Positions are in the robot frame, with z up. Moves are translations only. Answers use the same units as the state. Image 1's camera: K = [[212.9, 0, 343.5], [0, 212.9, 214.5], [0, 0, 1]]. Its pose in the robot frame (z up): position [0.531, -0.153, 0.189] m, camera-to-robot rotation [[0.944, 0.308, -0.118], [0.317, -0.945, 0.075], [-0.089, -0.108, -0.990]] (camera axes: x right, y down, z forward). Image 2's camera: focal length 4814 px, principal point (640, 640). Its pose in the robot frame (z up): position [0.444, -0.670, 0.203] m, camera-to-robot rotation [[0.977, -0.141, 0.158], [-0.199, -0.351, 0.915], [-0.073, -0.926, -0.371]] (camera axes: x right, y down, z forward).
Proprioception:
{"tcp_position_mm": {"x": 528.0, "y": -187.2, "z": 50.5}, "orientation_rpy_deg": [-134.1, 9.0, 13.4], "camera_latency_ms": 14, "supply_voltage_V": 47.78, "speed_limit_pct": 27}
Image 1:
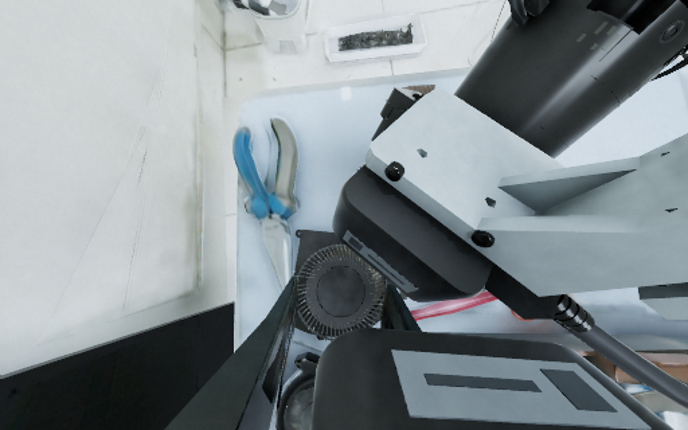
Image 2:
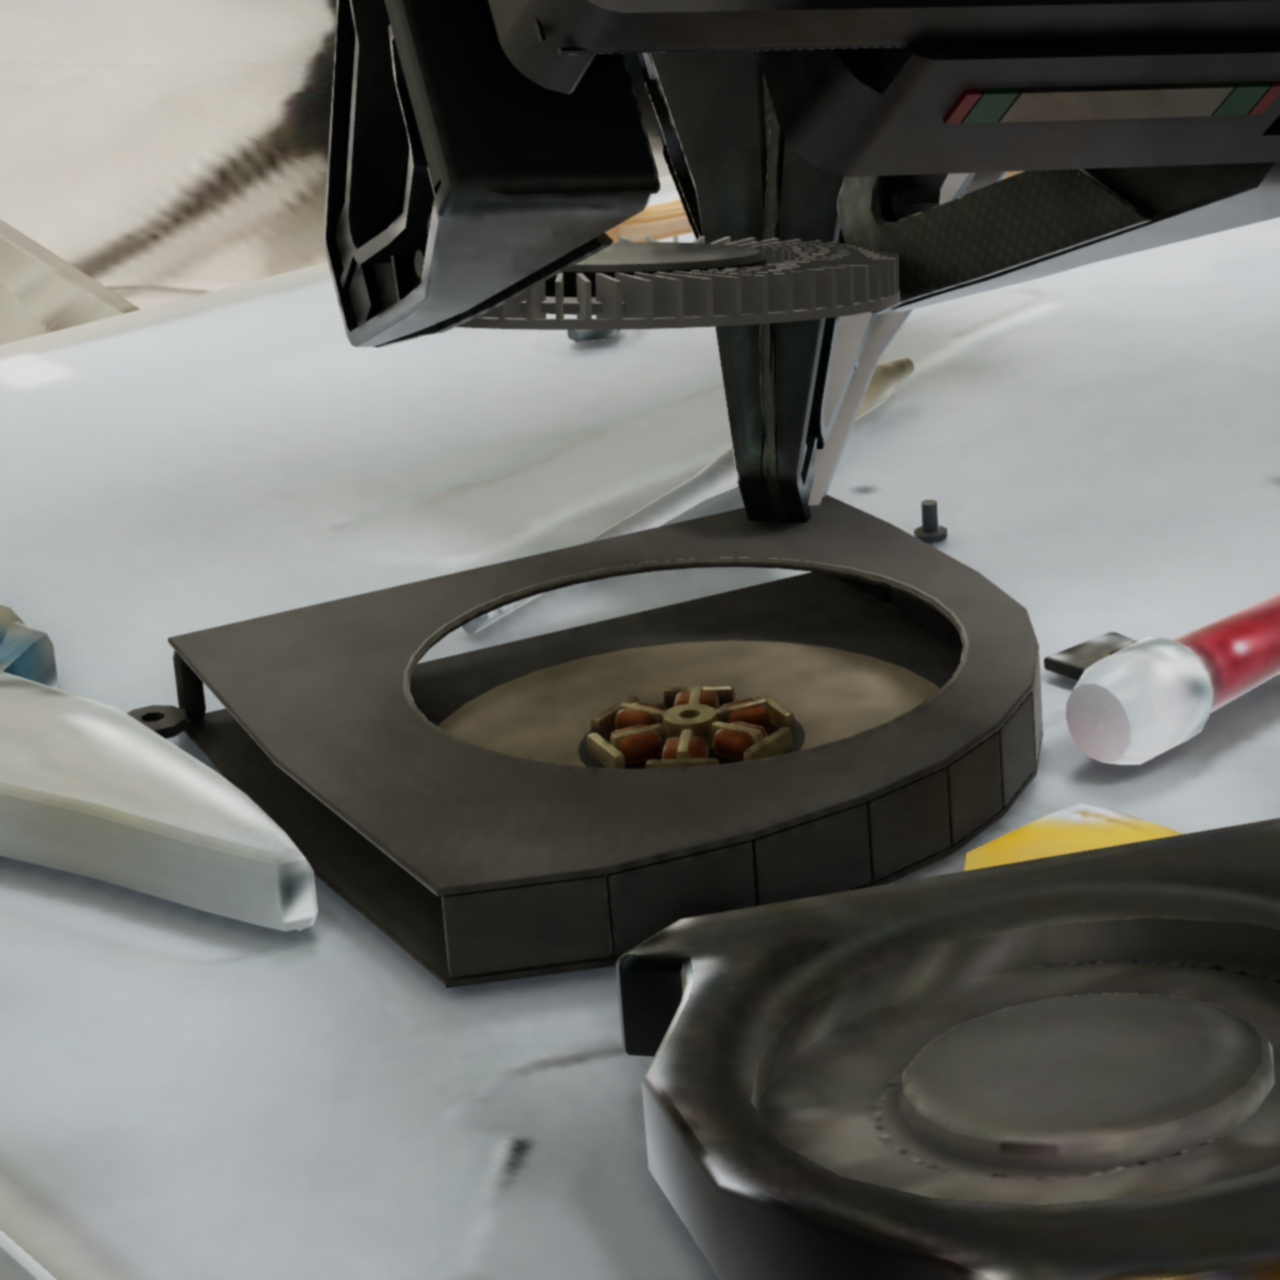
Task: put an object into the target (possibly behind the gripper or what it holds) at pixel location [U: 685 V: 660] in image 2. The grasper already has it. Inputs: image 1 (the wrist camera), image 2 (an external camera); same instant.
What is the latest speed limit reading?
27%
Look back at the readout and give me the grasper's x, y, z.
{"x": 528.0, "y": -187.2, "z": 50.5}
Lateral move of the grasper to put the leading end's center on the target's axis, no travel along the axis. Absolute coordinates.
{"x": 531.8, "y": -189.0, "z": 50.5}
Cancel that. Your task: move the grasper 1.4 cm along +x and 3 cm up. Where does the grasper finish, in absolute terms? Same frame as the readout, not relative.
{"x": 542.0, "y": -187.2, "z": 80.5}
